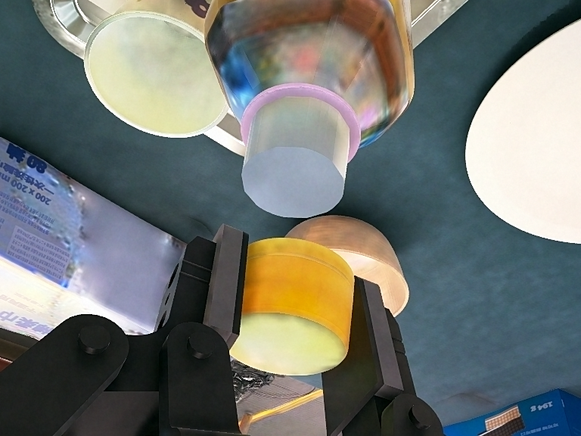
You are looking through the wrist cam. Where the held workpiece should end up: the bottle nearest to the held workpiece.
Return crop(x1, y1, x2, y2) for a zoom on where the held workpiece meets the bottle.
crop(160, 70, 500, 410)
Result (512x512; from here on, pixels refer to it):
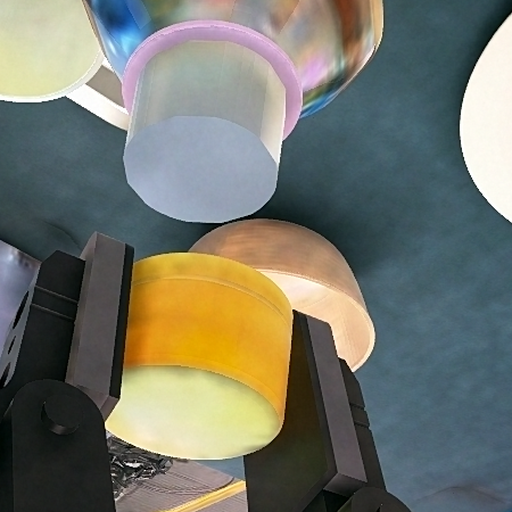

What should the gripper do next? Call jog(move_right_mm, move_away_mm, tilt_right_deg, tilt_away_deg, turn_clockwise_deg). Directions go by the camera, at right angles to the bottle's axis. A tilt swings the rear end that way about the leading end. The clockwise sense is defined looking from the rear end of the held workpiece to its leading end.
jog(-3.2, -15.0, 1, 0, 0)

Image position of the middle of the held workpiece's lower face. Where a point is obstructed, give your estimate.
(200,309)

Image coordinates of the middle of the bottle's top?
(200,173)

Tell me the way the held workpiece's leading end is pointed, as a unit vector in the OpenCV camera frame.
[0.13, -0.76, 0.64]

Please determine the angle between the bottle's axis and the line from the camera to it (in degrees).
47

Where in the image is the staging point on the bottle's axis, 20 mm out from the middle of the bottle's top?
(186,264)

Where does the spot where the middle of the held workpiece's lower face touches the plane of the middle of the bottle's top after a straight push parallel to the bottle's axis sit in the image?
(210,230)
